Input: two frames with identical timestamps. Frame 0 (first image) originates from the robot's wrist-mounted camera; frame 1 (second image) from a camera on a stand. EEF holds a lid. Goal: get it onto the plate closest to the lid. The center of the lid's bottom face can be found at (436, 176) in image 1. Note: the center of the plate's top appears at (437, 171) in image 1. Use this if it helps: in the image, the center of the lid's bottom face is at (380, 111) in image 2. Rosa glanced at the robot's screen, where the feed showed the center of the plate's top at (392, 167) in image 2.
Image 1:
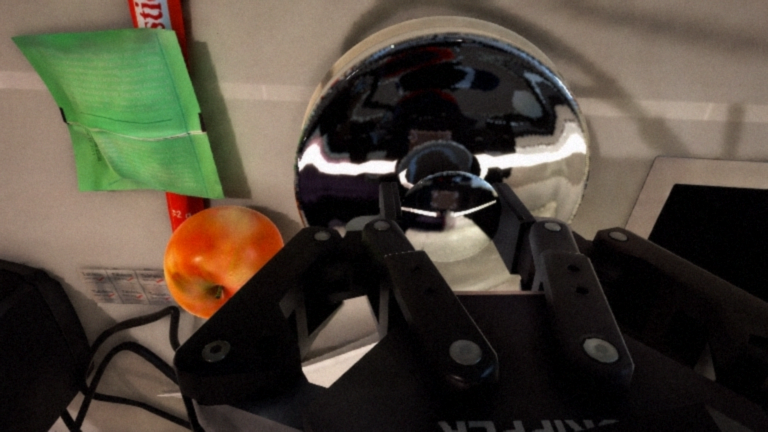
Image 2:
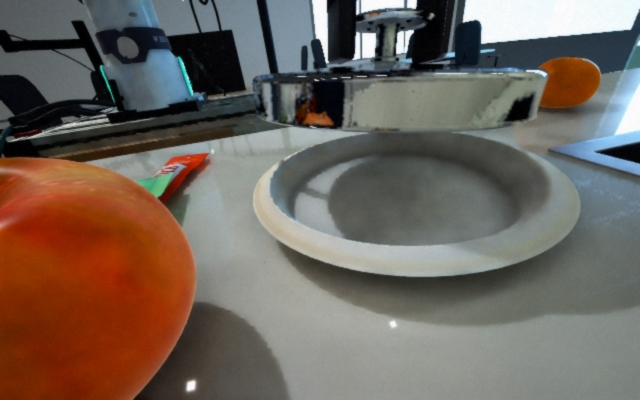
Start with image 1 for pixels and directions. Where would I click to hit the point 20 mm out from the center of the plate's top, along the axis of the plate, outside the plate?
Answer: (437, 189)
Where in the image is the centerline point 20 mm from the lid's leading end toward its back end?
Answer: (442, 196)
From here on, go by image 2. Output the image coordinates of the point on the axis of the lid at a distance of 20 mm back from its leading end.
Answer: (383, 68)
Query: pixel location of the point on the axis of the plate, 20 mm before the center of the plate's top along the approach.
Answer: (394, 131)
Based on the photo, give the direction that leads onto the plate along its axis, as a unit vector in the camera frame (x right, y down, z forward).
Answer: [0.11, 0.86, 0.50]
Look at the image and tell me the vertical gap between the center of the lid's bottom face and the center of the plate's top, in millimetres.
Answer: 28.4 mm
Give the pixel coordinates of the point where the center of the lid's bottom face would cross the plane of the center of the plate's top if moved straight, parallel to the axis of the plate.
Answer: (380, 161)
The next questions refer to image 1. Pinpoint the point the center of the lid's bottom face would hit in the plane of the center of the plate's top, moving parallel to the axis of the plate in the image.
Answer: (435, 151)
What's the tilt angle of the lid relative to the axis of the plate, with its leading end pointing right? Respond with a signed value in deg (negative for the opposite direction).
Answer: -6
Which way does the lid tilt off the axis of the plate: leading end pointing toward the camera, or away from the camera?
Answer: Away
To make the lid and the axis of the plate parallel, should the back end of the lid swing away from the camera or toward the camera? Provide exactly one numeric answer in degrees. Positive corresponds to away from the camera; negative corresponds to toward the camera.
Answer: 2
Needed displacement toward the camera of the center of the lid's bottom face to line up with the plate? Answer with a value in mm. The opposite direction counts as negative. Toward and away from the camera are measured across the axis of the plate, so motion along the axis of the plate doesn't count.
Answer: -11.8
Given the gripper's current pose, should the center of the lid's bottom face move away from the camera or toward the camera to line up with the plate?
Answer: Away
